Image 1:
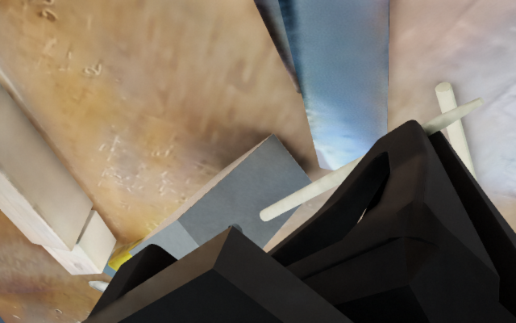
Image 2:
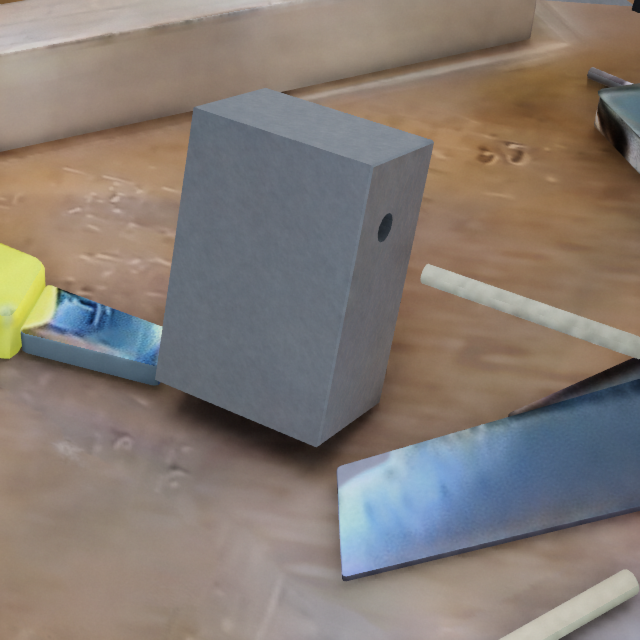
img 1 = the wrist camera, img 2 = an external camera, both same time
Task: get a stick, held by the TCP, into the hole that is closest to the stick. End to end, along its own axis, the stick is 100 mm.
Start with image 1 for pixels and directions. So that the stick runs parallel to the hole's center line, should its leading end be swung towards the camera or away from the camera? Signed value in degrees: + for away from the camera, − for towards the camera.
0

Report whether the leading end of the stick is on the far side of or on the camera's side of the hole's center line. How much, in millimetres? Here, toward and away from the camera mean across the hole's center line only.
Far side, 7.1 mm
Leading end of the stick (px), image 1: (264, 215)
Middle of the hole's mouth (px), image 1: (235, 231)
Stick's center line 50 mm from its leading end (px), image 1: (350, 170)
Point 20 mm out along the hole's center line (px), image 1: (263, 217)
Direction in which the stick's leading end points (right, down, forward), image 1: [-0.56, 0.38, 0.74]
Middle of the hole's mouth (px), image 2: (385, 227)
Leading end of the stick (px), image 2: (425, 273)
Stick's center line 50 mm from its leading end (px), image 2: (628, 344)
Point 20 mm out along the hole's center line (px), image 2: (461, 254)
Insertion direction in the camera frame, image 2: [-0.86, -0.33, 0.39]
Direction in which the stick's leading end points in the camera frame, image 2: [-0.86, -0.32, 0.39]
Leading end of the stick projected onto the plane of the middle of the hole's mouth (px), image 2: (376, 256)
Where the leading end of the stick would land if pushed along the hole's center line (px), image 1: (247, 225)

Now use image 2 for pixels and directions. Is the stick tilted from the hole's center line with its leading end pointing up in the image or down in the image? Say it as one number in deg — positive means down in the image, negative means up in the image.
0

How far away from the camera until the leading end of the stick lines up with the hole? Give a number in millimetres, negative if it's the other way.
-1.0

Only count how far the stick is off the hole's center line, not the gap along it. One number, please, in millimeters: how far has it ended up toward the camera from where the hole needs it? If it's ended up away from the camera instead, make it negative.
-1.0 mm
